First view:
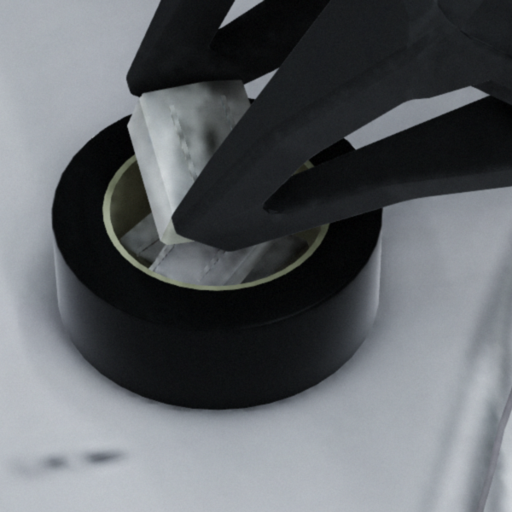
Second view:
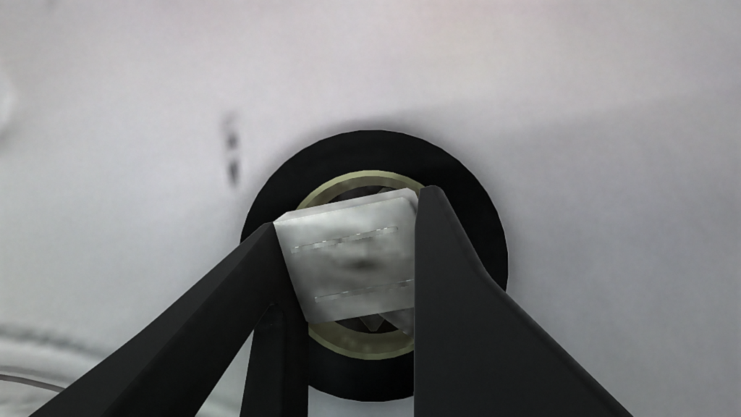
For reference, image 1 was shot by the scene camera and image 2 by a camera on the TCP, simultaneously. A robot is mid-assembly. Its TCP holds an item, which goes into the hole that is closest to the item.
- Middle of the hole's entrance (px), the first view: (217,206)
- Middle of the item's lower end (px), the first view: (194,174)
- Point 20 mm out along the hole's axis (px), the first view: (216,122)
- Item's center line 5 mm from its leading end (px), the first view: (203,156)
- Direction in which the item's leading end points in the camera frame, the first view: [-0.31, 0.57, 0.76]
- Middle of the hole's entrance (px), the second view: (371,264)
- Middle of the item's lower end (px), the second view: (367,247)
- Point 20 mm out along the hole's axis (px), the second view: (367,271)
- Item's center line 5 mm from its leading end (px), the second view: (362,255)
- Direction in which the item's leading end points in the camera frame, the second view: [0.17, -0.24, 0.95]
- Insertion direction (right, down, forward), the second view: [0.04, 0.05, 1.00]
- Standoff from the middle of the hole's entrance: 8.7 mm
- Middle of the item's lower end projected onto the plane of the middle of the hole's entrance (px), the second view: (369,245)
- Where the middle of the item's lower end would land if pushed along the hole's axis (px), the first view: (195,209)

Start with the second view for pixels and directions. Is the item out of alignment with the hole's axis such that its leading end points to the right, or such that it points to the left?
Right

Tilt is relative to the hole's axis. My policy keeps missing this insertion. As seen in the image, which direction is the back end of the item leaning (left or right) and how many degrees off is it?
Left, 8 degrees

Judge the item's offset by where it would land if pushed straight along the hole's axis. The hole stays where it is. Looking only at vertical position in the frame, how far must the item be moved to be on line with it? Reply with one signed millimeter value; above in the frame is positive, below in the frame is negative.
-3.8 mm

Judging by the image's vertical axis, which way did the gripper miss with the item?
Up

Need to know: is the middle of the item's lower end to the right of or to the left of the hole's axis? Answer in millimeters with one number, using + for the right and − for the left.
-0.5

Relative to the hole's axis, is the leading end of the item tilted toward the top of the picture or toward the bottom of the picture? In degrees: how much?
17° up

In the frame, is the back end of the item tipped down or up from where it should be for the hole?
down

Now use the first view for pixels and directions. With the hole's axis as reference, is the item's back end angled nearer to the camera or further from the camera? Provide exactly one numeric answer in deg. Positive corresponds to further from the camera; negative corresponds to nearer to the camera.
-7

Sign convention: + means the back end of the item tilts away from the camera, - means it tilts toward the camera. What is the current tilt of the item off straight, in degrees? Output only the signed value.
-7

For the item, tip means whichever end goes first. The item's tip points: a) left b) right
a

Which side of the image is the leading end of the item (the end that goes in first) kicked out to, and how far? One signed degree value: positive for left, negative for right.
17°
